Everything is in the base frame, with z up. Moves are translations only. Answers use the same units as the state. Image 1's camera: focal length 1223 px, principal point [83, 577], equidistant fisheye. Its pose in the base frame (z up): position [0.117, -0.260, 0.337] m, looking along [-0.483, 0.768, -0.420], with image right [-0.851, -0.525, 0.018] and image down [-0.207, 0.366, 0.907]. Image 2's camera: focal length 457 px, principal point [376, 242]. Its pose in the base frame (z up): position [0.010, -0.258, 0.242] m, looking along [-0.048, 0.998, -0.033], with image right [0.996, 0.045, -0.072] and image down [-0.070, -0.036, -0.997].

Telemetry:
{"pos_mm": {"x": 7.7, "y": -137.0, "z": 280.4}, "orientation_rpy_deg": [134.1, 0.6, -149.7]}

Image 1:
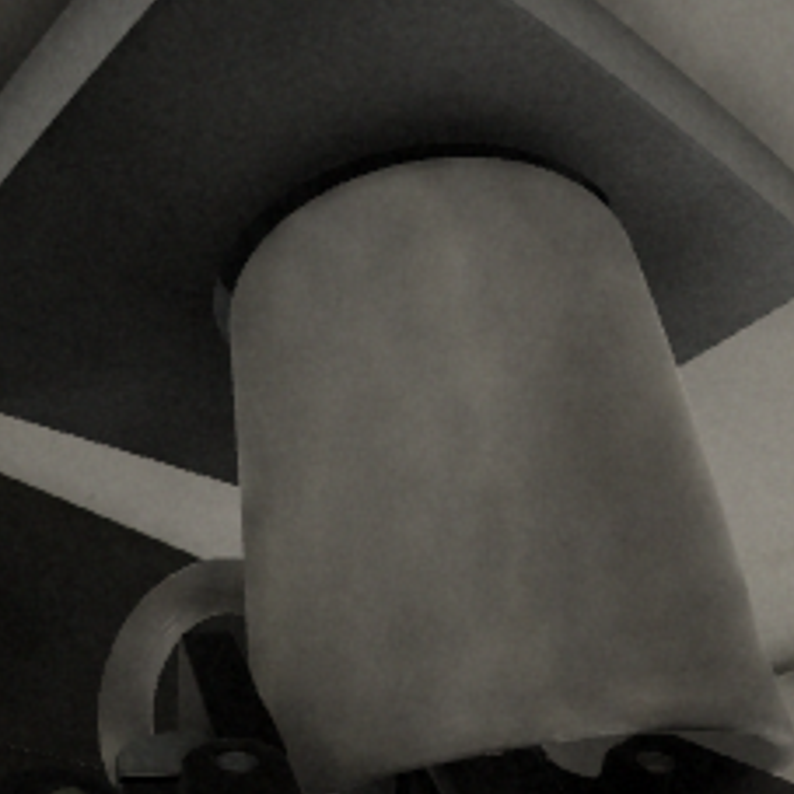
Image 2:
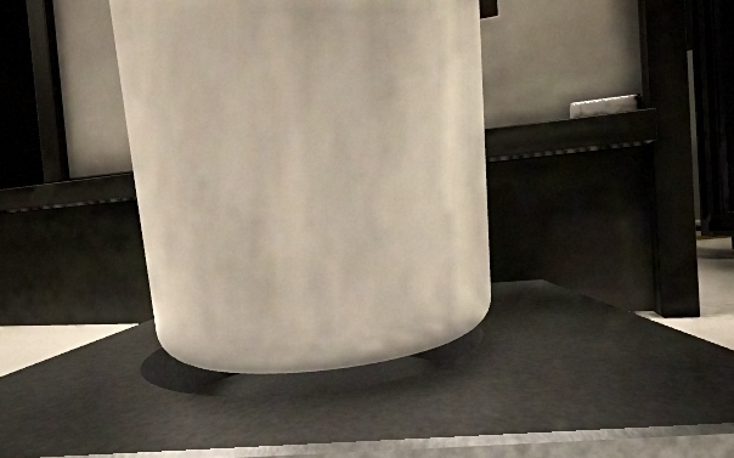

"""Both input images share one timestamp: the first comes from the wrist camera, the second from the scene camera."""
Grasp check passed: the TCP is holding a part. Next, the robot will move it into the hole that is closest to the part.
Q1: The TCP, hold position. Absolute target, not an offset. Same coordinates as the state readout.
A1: {"x": 7.7, "y": -137.0, "z": 280.4}
